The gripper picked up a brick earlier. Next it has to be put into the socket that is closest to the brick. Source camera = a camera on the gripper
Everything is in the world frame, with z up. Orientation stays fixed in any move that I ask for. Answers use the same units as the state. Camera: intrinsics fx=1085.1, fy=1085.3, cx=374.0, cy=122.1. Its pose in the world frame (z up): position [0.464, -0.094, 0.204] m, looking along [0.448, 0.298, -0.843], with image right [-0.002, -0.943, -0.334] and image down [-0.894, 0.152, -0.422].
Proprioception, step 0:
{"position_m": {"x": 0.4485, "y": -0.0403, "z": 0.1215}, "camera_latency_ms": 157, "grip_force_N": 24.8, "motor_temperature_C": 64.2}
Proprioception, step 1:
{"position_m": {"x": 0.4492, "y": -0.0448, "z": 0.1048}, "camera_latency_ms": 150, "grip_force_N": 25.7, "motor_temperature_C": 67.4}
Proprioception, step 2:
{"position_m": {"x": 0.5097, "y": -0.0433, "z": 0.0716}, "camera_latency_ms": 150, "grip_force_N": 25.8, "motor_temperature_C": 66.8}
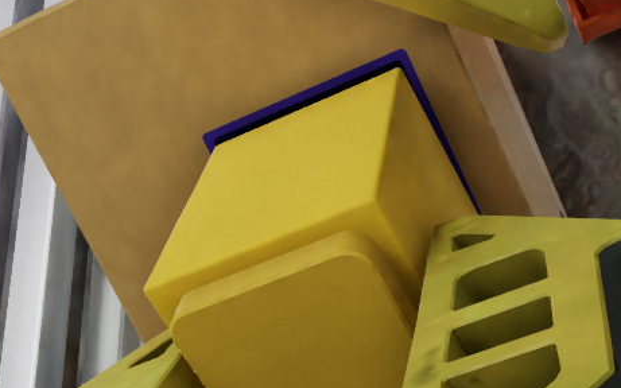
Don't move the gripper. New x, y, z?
{"x": 0.5097, "y": -0.0433, "z": 0.0716}
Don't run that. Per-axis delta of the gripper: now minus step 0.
{"x": 0.0612, "y": -0.0030, "z": -0.0499}
